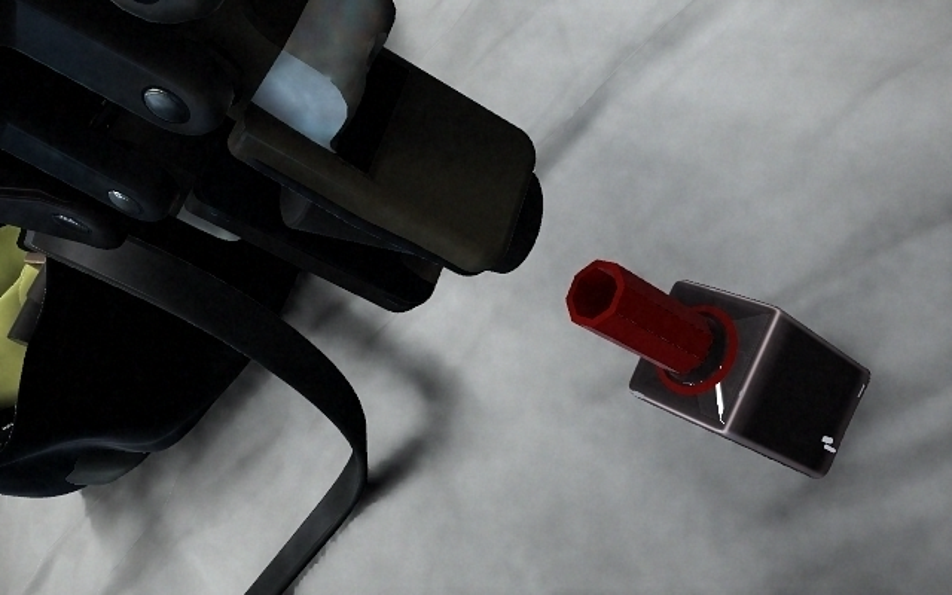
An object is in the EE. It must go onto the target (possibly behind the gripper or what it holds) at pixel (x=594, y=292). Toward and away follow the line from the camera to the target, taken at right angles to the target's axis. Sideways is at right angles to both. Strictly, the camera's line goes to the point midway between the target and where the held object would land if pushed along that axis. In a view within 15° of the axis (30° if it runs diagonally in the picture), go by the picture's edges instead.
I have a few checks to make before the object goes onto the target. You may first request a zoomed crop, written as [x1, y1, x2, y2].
[340, 100, 650, 410]
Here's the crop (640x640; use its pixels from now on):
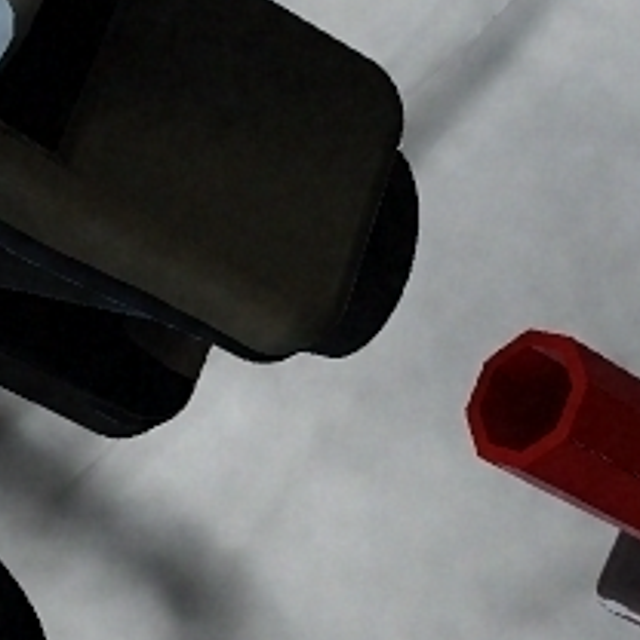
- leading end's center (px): [356, 250]
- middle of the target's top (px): [524, 397]
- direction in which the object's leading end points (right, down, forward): [0.85, 0.17, 0.49]
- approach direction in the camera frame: [0.71, 0.34, 0.62]
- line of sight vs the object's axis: 59°

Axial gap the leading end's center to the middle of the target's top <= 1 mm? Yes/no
no
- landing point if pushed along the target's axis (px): [542, 357]

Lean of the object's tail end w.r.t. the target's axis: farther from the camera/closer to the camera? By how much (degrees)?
farther, 6°

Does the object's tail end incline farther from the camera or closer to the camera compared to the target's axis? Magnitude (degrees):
farther, 6°

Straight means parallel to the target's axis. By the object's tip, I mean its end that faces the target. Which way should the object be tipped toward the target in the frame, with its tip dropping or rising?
dropping

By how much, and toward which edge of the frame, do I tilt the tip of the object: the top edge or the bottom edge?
13° toward the bottom edge
